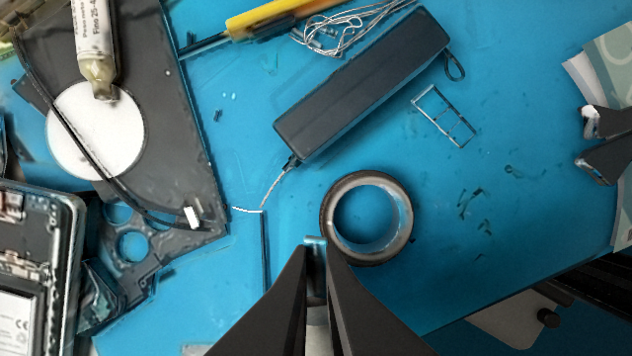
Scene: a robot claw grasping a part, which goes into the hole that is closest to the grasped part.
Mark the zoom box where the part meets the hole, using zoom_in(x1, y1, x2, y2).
zoom_in(240, 200, 370, 330)
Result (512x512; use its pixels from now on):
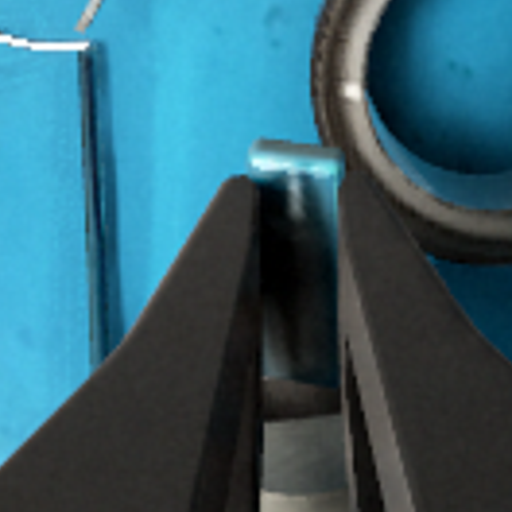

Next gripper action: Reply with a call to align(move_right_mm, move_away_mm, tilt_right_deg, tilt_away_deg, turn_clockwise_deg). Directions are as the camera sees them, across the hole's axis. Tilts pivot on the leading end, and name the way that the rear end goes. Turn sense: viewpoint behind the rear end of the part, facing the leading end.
align(0.3, 2.0, -5, 4, -17)

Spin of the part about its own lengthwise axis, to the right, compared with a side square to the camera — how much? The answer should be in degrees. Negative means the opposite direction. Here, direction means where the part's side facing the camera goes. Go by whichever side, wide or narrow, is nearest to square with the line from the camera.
-16

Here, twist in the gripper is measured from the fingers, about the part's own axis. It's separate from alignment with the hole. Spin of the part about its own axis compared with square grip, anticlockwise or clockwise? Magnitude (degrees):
15 degrees clockwise

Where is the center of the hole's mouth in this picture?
[308, 395]

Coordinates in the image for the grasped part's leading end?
[301, 371]

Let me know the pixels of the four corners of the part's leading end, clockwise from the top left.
[264, 349], [348, 365], [340, 395], [254, 378]

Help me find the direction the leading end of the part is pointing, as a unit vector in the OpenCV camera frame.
[0.02, 0.90, 0.45]

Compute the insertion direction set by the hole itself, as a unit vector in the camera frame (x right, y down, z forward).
[0.12, 0.91, 0.39]

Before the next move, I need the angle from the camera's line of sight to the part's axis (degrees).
42

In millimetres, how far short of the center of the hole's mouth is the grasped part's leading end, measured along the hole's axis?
5.5 mm

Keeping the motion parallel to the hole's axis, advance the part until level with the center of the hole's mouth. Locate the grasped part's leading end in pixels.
[307, 410]

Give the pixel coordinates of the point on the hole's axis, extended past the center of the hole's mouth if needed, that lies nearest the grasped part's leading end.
[302, 357]

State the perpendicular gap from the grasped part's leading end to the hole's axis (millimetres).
2.1
